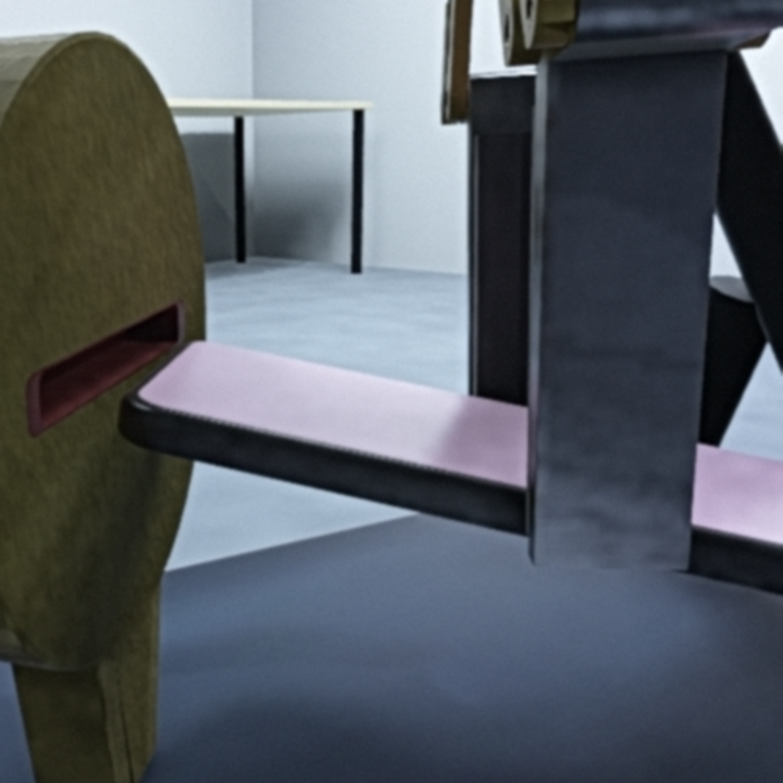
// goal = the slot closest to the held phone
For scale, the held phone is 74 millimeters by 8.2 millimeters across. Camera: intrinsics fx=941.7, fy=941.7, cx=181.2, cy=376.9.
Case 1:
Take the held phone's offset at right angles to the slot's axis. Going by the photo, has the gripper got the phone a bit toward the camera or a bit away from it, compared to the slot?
A bit away from the camera, 7.7 mm.
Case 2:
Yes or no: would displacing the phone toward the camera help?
Yes
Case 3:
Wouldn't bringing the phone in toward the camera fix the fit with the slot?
Yes
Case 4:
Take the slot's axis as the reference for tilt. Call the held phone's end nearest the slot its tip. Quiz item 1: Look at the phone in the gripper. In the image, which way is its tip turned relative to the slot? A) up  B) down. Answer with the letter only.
A
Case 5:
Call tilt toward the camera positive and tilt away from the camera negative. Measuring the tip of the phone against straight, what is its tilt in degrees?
+9°
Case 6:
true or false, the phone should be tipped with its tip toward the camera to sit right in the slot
false
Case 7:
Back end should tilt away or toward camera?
toward
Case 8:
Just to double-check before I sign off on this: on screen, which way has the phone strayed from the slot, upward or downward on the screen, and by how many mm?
Downward, 4.9 mm
